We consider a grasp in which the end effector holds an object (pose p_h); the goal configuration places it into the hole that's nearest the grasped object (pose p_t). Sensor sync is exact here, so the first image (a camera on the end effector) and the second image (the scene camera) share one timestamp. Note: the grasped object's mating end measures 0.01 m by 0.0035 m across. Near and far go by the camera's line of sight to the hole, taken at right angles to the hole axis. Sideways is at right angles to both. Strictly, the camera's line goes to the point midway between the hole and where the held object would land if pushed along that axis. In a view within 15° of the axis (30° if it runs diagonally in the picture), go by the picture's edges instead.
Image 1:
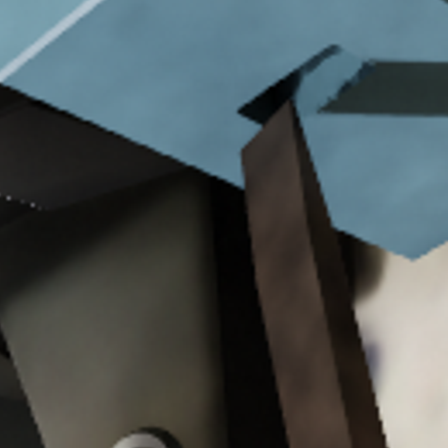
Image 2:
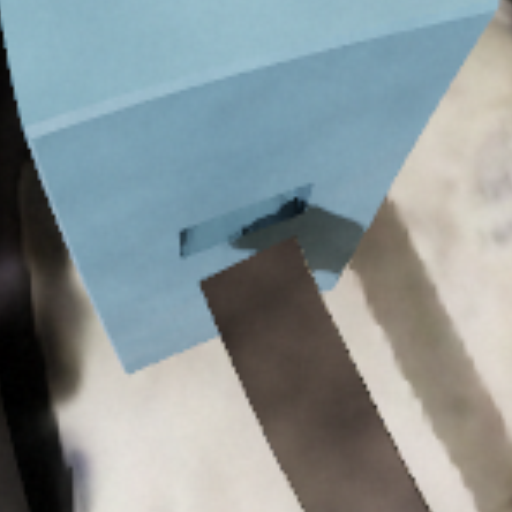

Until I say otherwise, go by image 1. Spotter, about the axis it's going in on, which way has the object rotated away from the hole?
Counterclockwise
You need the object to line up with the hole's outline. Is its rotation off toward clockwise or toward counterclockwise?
It's off toward counterclockwise.
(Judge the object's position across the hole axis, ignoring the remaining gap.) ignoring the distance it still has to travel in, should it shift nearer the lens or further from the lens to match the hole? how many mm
further from the lens, 3.1 mm
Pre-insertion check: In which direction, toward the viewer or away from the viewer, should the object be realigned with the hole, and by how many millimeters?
Away from the viewer, 3.1 mm
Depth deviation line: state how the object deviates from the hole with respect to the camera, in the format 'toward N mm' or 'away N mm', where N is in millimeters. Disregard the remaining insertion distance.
toward 3.1 mm
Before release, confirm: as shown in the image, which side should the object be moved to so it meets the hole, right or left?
Right
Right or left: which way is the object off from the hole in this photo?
It's off to the left.
